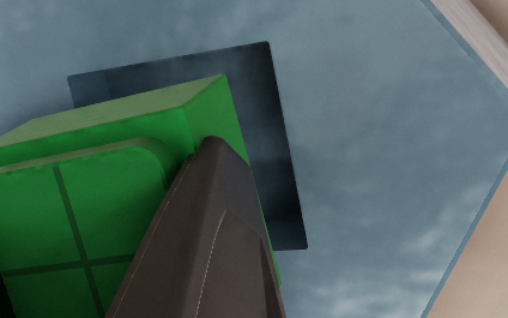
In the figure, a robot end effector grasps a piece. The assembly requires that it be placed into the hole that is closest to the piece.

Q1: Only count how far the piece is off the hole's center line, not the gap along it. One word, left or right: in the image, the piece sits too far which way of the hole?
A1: left
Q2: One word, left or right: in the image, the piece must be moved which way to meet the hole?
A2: right
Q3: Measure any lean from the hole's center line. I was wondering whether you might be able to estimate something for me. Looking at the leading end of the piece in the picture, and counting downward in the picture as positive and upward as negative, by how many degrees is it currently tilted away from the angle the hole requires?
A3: +3°
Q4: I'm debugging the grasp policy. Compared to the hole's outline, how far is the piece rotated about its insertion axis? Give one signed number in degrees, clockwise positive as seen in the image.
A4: -4°
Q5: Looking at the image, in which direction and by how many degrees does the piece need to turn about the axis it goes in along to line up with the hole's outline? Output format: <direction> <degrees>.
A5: clockwise 4
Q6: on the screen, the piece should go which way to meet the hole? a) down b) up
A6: b
